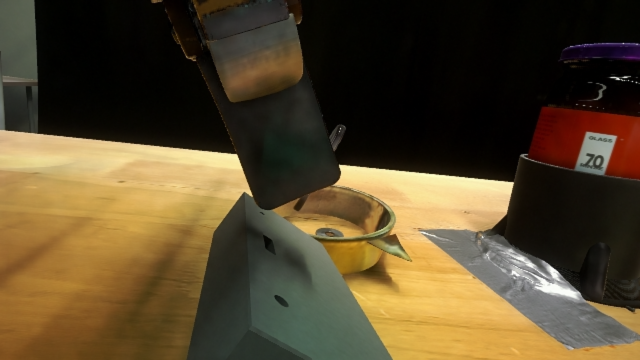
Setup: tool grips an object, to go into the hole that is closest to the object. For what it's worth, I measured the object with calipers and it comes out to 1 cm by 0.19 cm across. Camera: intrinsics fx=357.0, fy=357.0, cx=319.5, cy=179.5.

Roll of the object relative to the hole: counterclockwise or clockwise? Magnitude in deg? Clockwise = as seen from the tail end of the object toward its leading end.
Clockwise, 7.5°
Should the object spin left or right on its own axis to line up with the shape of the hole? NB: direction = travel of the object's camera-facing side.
Right
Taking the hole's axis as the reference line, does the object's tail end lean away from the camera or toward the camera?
Toward
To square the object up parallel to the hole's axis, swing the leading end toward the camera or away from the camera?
Toward
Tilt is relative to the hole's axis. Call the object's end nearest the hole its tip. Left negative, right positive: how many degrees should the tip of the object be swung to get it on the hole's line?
-7.1°
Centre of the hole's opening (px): [269, 244]
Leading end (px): [294, 208]
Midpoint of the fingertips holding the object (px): [293, 187]
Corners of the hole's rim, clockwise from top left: [262, 233], [272, 240], [276, 255], [265, 249]
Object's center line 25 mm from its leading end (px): [340, 128]
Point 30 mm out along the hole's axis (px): [335, 156]
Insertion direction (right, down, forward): [-0.60, 0.80, 0.02]
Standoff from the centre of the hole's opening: 12.0 mm
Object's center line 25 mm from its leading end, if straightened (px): [350, 135]
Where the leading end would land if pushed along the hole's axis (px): [268, 244]
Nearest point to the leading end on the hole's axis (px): [295, 209]
